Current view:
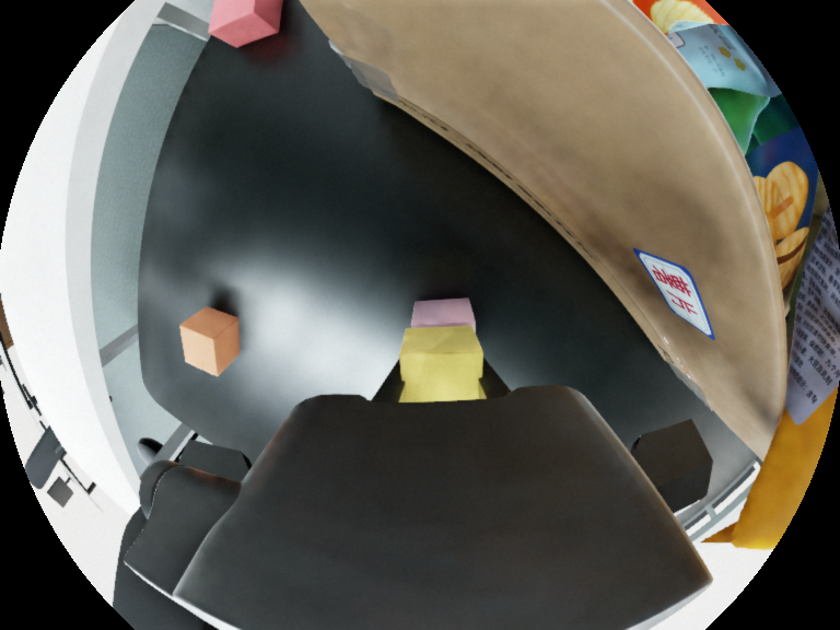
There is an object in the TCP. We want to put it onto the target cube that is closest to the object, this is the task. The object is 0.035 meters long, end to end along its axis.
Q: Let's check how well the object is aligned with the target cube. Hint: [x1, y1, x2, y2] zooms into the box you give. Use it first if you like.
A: [370, 290, 500, 420]
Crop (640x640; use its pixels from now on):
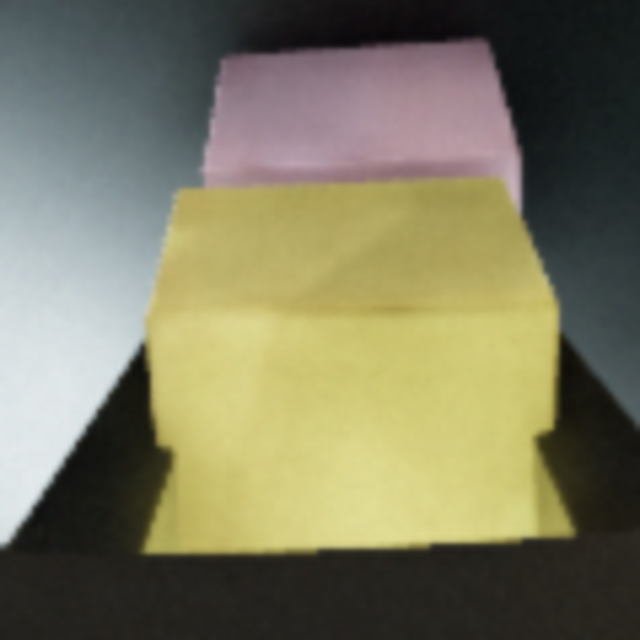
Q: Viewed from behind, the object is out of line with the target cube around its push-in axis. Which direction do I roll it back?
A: Counterclockwise
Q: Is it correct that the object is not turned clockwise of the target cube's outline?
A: No
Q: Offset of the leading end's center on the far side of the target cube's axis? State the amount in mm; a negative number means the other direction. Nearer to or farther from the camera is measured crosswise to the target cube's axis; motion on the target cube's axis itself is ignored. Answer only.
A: +0.4
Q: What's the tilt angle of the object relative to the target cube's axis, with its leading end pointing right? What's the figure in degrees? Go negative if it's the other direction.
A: -1
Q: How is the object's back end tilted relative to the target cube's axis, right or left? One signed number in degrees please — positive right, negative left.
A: +1
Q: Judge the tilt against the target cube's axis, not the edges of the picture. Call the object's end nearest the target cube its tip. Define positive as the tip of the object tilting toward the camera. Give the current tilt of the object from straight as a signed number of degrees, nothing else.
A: -8
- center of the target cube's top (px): [370, 300]
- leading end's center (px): [346, 329]
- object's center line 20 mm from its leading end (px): [350, 411]
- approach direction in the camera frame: [0.04, -0.41, 0.91]
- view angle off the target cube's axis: 31°
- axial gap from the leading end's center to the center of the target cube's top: 5.1 mm
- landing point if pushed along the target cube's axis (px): [345, 305]
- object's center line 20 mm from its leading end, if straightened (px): [349, 437]
